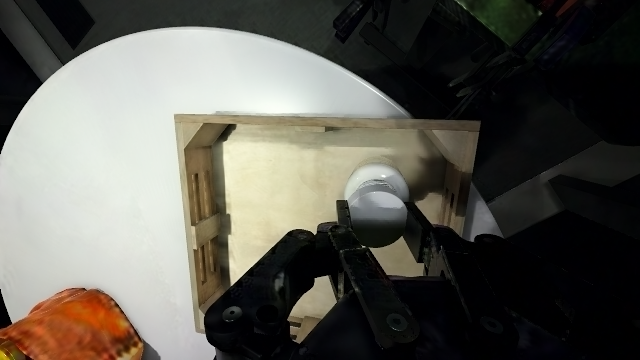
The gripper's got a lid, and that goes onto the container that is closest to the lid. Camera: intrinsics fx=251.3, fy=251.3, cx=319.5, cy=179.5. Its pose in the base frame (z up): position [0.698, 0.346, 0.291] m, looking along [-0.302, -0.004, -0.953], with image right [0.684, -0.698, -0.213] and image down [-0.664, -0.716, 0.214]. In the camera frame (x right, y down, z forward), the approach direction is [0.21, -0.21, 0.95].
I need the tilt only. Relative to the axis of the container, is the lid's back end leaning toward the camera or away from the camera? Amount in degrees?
away, 7 degrees
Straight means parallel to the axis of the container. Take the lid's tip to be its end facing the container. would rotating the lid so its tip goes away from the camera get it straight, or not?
yes
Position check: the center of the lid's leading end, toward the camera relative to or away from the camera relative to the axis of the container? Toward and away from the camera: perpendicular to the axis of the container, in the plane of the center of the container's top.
toward
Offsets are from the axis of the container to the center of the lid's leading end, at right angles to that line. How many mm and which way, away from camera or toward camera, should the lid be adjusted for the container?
4.5 mm away from the camera.
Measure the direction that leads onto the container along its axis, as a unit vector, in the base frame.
[0.00, 0.00, -1.00]
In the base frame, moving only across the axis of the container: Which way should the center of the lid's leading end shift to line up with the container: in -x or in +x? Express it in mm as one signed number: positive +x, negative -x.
-2.2
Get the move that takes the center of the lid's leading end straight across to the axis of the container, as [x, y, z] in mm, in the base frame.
[-2.2, -4.1, 0.0]
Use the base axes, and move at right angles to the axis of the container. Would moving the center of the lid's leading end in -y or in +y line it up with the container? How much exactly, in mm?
-y, 4.1 mm
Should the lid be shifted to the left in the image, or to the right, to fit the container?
It should be shifted to the right.
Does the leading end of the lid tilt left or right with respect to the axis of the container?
left
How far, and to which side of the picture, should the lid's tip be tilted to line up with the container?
11° to the right
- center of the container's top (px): (375, 205)
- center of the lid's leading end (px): (373, 213)
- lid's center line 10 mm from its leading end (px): (376, 220)
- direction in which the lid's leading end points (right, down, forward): [0.02, -0.32, 0.95]
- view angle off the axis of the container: 18 degrees
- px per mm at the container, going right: 1.3
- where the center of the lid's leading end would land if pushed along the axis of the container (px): (374, 199)
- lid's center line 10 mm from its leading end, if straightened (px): (373, 218)
